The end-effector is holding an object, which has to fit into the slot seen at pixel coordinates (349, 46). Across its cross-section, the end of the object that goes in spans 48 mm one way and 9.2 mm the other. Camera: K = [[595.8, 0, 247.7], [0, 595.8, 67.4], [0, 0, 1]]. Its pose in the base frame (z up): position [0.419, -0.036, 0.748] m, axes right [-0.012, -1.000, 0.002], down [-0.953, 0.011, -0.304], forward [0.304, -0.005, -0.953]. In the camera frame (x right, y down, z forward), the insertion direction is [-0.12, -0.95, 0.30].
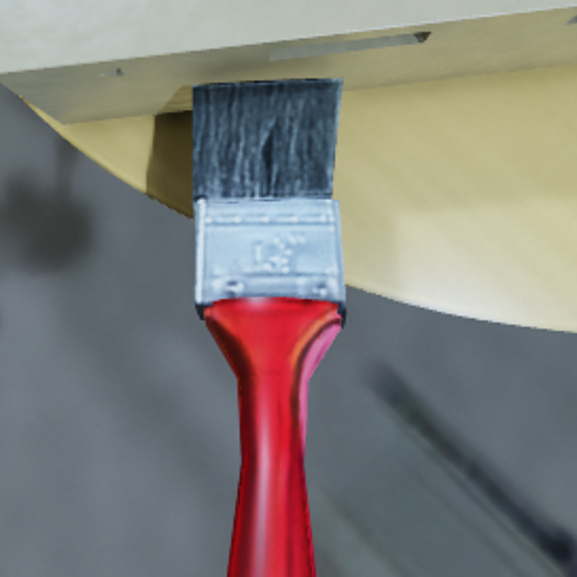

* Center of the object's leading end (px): [267, 88]
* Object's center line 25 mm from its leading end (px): [269, 155]
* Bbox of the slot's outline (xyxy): [270, 30, 433, 60]
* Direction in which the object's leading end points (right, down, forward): [0.01, -0.77, 0.64]
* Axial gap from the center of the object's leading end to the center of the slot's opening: 8 mm
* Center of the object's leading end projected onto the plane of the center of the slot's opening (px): [264, 66]
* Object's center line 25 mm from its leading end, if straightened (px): [278, 166]

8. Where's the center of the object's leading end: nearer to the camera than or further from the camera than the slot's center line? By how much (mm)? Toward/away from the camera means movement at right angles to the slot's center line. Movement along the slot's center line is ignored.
7 mm further

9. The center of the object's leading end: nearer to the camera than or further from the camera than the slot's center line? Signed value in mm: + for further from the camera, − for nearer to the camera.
7

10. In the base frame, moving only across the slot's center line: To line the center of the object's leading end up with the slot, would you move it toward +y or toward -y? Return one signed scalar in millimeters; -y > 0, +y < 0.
26

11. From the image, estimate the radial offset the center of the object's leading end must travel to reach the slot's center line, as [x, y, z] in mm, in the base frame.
[2.7, -26.0, 11.2]

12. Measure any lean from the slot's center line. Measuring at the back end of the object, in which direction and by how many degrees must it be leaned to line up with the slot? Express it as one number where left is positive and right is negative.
-3°

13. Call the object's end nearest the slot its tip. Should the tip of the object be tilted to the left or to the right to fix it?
The tip should be tilted to the left.

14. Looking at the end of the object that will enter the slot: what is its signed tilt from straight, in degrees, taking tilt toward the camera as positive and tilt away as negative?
-23°

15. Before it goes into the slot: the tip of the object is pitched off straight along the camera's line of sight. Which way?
Away from the lens

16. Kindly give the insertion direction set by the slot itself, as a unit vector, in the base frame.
[0.99, 0.11, 0.00]
